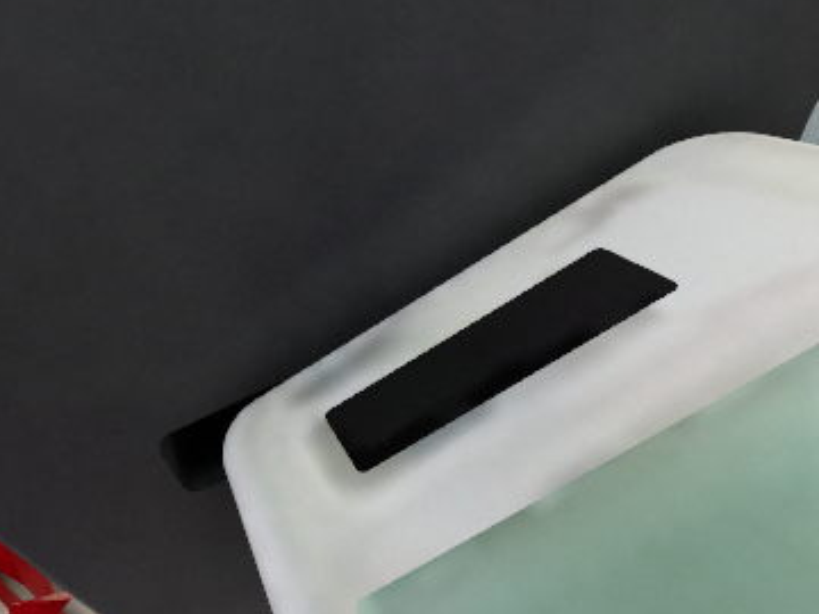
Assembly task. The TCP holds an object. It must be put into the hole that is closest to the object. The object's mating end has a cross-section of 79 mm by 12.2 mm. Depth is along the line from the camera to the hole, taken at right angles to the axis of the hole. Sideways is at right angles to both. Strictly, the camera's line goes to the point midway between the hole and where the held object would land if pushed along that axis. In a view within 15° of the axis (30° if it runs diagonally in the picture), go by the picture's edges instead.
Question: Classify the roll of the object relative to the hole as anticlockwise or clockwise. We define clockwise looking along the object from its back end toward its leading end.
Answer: anticlockwise

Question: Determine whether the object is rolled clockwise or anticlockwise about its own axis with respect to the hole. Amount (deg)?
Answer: 11 degrees anticlockwise

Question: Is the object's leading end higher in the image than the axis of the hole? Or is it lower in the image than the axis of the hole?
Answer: higher

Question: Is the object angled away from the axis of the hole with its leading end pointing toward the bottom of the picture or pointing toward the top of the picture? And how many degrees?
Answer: 1 degree up

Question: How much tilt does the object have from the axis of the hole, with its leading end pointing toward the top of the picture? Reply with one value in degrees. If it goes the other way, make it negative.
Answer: 1
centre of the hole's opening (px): (406,363)
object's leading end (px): (447,305)
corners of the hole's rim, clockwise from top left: (150,440), (643,217), (619,298), (189,496)
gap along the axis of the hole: 1.2 mm
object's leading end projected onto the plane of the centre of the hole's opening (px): (442,301)
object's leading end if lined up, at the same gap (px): (410,367)
